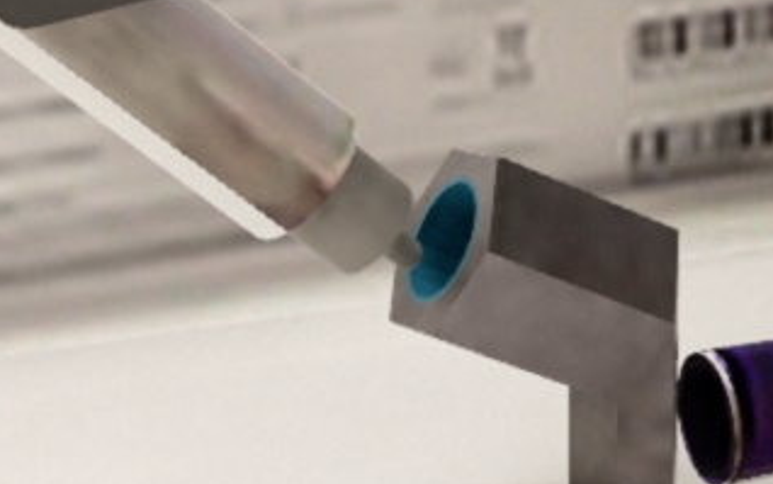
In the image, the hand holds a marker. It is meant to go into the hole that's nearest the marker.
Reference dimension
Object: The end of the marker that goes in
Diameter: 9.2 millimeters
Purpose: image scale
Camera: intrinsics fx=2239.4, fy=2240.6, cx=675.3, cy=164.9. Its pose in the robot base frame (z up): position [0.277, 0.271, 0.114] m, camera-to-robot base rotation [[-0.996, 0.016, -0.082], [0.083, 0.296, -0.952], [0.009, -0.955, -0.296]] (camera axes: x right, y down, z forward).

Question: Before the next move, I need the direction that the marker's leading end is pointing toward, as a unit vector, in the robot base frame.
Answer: [-0.68, -0.26, -0.68]

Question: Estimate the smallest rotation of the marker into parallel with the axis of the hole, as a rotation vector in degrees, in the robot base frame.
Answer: [-5, 14, -1]

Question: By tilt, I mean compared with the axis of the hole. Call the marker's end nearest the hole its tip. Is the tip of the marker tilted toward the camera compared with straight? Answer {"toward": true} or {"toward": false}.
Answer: {"toward": false}

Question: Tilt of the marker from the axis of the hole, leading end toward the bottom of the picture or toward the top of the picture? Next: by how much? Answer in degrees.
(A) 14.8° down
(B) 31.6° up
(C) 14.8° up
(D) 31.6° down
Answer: A

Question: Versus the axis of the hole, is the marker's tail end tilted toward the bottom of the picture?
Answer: No

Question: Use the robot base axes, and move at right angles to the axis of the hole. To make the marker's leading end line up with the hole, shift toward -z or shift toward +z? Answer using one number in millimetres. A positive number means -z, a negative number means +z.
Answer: -2

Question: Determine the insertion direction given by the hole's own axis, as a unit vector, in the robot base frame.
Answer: [-0.83, -0.30, -0.47]

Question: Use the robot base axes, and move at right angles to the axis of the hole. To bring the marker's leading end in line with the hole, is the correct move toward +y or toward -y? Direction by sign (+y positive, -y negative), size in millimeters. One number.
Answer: 1

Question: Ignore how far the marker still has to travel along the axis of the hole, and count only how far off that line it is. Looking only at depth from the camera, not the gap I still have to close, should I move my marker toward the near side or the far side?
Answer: Toward the near side.
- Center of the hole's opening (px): (442, 239)
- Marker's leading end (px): (418, 262)
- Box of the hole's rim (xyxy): [410, 182, 475, 298]
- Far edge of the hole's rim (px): (418, 231)
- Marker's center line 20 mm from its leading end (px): (244, 129)
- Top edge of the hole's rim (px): (464, 182)
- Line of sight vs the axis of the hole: 65.0°
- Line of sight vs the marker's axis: 62.9°
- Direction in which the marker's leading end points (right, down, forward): [0.65, 0.56, 0.51]
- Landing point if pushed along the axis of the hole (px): (423, 264)
